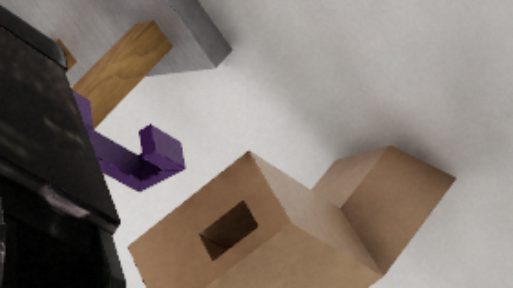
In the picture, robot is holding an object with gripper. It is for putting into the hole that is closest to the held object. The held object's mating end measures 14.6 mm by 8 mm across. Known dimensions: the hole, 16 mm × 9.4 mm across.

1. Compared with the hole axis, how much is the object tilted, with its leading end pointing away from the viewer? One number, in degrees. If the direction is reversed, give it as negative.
-4
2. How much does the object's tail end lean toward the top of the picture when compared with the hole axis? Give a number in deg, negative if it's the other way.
0
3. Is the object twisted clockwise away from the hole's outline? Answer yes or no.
Yes
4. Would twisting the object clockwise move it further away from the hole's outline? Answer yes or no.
Yes
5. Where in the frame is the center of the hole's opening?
(228,230)
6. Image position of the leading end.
(160,167)
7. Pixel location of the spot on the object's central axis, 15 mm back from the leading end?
(121,145)
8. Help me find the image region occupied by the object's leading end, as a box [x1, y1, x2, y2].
[135, 141, 186, 193]
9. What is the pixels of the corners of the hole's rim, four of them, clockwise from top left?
(198,234), (243,199), (259,226), (212,261)
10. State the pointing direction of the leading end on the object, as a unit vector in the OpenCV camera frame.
[0.67, 0.39, 0.63]
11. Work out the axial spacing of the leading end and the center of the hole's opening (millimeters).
34.9
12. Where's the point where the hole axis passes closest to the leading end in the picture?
(153,191)
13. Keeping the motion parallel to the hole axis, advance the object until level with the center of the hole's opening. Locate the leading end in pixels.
(234,209)
